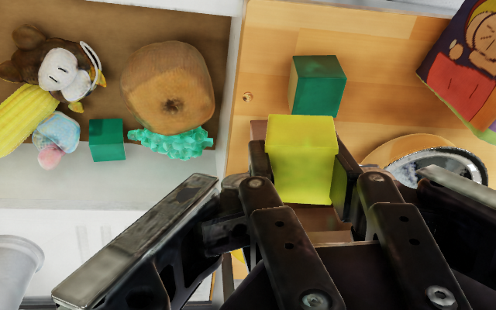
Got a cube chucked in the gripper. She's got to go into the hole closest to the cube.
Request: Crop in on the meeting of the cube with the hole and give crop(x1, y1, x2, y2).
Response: crop(240, 80, 440, 280)
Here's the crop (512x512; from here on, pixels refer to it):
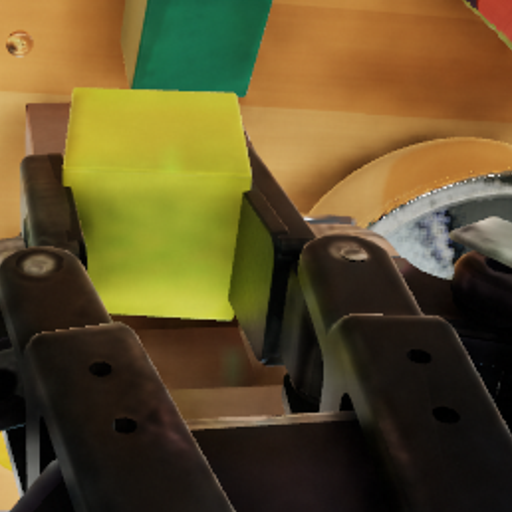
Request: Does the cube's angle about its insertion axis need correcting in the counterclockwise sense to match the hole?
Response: Yes.
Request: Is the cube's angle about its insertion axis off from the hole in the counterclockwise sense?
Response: No.
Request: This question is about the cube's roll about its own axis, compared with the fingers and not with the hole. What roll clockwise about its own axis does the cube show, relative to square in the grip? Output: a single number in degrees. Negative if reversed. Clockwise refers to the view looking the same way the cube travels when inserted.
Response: 9
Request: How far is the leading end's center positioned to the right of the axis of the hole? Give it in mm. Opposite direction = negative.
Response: -8.0
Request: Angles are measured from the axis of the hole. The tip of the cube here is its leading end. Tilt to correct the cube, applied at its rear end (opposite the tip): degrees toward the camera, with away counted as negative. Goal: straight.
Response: 2°
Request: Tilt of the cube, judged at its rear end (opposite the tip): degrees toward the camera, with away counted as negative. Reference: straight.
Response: -2°
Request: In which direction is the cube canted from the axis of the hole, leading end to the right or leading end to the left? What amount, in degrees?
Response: right, 1°
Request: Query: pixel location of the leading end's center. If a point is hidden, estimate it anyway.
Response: (146, 267)
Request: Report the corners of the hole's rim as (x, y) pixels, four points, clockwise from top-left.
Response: (84, 271), (249, 265), (296, 384), (105, 392)
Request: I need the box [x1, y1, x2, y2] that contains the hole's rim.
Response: [84, 265, 296, 392]
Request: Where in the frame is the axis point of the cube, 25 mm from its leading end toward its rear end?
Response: (153, 150)
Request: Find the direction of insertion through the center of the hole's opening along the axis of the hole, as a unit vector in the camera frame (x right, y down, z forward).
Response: [0.00, 0.82, 0.57]
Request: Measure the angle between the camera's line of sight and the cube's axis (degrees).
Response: 53°
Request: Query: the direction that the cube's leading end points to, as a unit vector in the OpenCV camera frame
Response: [0.02, 0.84, 0.54]
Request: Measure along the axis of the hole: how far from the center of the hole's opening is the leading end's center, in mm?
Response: 13.2 mm
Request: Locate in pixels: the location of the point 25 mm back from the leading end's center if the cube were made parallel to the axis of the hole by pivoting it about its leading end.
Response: (157, 153)
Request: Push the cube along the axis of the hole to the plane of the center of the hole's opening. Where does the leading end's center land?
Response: (140, 320)
